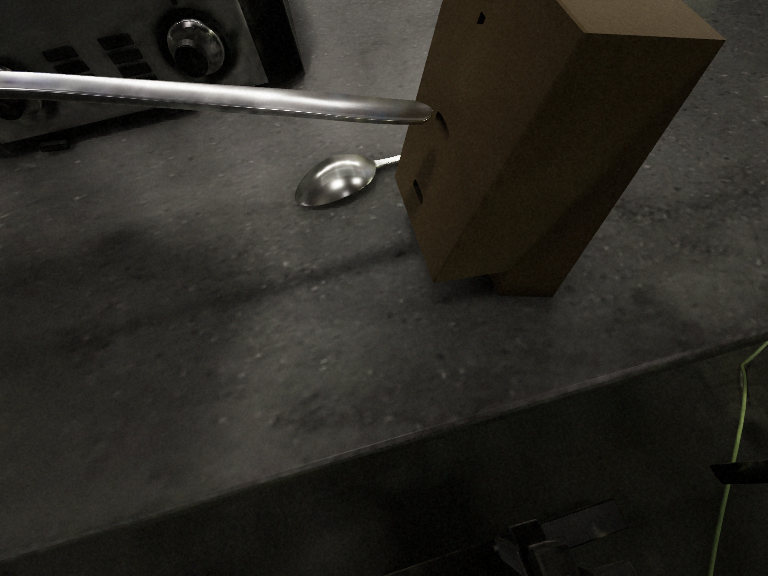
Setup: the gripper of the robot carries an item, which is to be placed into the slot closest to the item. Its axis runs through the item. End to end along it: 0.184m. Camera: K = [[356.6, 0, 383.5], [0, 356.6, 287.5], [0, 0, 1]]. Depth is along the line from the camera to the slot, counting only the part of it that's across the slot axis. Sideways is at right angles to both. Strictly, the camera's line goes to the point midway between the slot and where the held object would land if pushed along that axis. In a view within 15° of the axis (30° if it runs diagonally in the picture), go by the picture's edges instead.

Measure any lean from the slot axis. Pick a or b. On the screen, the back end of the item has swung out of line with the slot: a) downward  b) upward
b
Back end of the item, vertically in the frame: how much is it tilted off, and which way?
3°, up
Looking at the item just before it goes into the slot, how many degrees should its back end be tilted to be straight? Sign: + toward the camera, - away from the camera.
-7°
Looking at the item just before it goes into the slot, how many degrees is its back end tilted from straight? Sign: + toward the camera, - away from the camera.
+7°
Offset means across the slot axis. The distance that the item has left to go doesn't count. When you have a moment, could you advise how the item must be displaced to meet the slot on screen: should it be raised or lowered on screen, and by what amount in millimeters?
Lowered, 4.7 mm
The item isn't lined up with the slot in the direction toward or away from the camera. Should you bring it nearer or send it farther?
Farther
